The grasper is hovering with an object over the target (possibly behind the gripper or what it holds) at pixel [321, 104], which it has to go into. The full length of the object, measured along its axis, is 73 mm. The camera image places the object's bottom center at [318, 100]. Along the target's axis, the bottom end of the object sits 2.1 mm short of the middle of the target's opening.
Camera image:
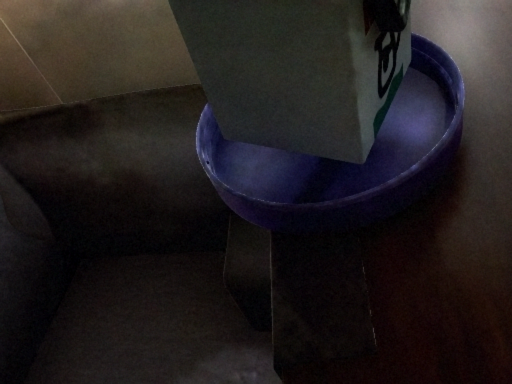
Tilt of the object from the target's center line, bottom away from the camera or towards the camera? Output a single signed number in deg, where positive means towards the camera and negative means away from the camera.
-2

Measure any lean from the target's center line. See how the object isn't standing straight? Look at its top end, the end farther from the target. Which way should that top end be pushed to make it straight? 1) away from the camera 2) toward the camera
1

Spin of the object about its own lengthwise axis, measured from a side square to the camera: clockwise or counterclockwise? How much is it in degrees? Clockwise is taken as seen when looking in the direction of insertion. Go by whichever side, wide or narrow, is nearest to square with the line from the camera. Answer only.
29 deg clockwise

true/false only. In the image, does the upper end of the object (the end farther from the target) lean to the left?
false

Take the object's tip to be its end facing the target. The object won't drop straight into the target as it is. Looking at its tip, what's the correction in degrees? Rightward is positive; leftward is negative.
+3°
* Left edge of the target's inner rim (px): [199, 138]
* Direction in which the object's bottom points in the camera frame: [0.24, 0.62, 0.75]
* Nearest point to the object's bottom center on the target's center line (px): [320, 99]
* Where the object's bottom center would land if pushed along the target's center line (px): [319, 104]
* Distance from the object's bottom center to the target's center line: 0.7 mm
